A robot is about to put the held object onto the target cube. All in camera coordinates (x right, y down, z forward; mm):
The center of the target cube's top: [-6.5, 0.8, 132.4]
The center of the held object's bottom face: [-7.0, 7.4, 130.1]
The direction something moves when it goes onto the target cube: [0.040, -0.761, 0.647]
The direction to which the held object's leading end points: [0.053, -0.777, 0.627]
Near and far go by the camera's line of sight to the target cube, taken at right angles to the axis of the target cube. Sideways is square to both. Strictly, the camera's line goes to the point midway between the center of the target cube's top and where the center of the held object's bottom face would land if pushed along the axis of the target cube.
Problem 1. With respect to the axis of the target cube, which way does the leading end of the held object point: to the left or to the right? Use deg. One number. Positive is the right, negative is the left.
1
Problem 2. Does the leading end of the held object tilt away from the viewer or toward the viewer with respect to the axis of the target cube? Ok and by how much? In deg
2 degrees toward
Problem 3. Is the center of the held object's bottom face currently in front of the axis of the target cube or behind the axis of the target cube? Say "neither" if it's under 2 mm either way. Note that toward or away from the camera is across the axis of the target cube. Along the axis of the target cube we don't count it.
Behind
